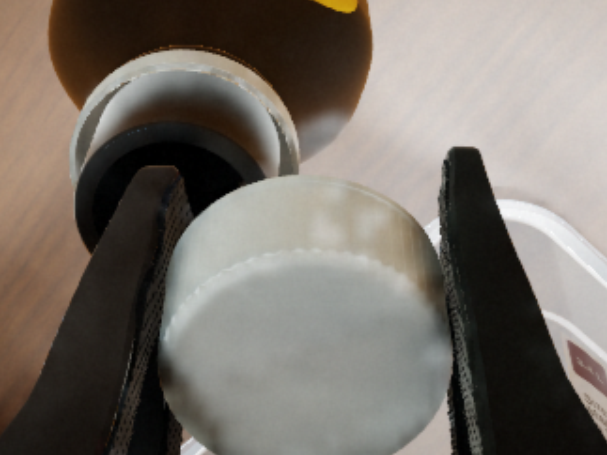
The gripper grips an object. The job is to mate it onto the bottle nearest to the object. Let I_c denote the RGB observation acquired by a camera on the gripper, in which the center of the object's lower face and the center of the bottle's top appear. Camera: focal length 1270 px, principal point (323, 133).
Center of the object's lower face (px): (304, 292)
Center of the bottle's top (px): (173, 214)
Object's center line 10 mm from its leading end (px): (305, 350)
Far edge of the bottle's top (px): (165, 301)
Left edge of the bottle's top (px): (70, 203)
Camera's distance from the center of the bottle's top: 15.6 cm
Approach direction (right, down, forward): [0.00, -0.42, 0.91]
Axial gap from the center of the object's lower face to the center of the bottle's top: 16.8 mm
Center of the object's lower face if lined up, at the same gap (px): (157, 288)
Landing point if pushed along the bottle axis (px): (306, 218)

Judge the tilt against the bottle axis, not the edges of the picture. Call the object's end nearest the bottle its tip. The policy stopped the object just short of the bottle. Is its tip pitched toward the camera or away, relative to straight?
Its tip is pitched toward the camera.

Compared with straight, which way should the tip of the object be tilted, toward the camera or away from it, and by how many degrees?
Away from the camera, 4°

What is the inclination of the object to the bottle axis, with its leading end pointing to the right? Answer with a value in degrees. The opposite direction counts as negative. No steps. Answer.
-1
